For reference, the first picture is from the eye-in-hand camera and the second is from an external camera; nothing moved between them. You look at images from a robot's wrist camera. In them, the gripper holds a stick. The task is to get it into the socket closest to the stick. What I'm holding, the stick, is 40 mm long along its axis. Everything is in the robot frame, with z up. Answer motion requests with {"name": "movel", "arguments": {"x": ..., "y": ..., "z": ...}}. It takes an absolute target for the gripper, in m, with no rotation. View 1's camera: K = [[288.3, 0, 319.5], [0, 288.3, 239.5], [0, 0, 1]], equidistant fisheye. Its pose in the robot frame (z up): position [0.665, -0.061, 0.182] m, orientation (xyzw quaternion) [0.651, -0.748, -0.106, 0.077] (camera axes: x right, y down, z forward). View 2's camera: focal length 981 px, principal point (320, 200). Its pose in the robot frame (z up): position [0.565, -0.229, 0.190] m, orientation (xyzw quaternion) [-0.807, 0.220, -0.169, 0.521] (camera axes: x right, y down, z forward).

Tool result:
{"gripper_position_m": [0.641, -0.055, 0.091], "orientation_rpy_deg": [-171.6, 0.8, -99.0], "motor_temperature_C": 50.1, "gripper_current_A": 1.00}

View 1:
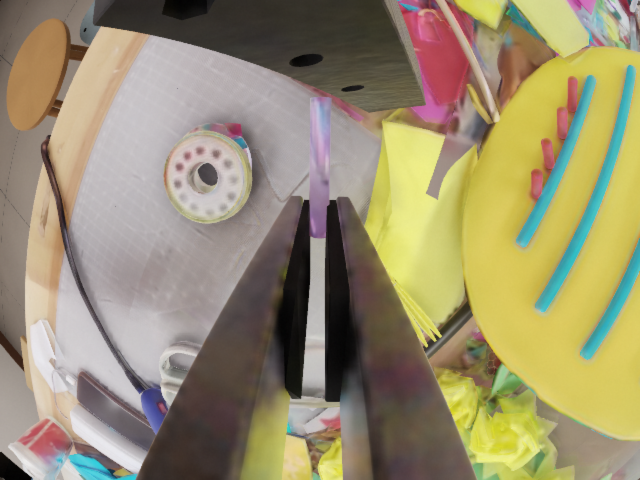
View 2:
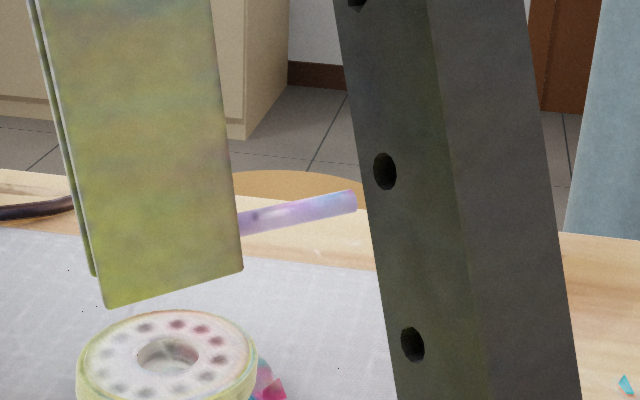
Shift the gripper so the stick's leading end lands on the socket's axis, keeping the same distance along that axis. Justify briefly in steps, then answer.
Now at [0.641, -0.055, 0.091]
Move by [0.000, 0.002, 0.004]
x: 0.641 + 0.000 = 0.641
y: -0.055 + 0.002 = -0.053
z: 0.091 + 0.004 = 0.095
Answer: {"name": "movel", "arguments": {"x": 0.641, "y": -0.053, "z": 0.095}}
